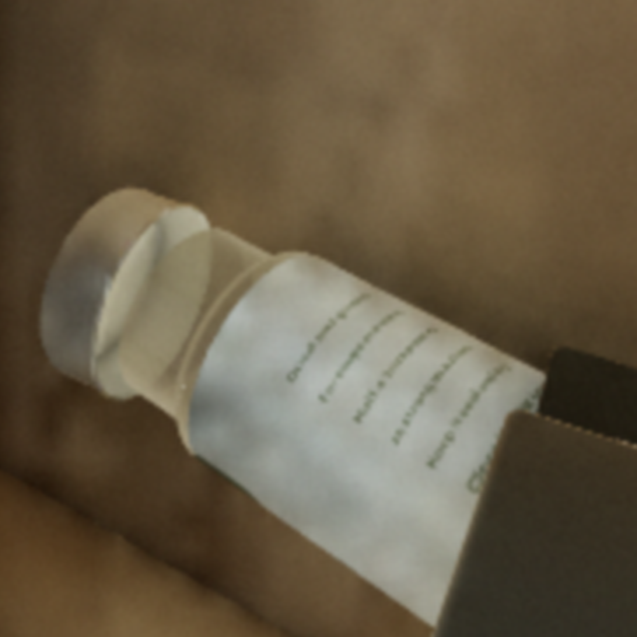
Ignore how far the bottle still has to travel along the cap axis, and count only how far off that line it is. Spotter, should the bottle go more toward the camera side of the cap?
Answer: Yes
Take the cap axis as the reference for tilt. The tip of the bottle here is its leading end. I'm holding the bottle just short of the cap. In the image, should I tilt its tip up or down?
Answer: Down
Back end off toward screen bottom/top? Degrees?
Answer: Toward screen bottom, 7°
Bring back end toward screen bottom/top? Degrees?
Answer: Toward screen top, 7°
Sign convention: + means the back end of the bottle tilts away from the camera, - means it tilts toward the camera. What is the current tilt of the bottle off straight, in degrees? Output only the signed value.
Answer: -7
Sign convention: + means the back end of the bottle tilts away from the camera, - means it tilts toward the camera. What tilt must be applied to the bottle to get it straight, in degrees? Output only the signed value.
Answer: +7
